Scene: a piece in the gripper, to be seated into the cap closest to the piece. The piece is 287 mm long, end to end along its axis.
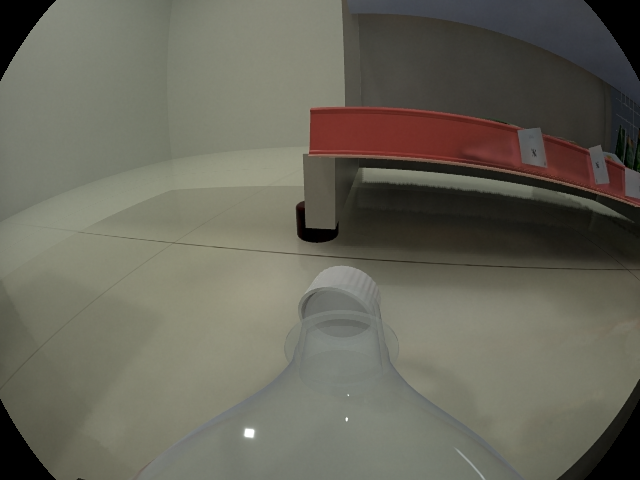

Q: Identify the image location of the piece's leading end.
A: (342, 315)
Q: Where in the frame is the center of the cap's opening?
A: (335, 320)
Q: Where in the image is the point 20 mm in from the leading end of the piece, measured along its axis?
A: (341, 361)
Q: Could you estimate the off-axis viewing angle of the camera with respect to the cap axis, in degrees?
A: 45
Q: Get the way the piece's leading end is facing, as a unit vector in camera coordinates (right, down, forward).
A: [0.09, -0.40, 0.91]
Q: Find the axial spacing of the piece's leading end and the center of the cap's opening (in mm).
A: 5
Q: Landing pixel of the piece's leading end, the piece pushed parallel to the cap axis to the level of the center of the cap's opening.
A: (346, 306)
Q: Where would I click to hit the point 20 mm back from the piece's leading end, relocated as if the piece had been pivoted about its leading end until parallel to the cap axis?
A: (322, 359)
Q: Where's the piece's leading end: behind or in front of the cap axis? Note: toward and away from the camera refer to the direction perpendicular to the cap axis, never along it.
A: in front
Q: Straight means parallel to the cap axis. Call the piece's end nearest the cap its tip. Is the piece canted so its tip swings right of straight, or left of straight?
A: Left
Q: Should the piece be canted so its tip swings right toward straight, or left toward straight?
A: Right
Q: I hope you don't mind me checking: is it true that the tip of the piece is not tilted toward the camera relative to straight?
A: Yes
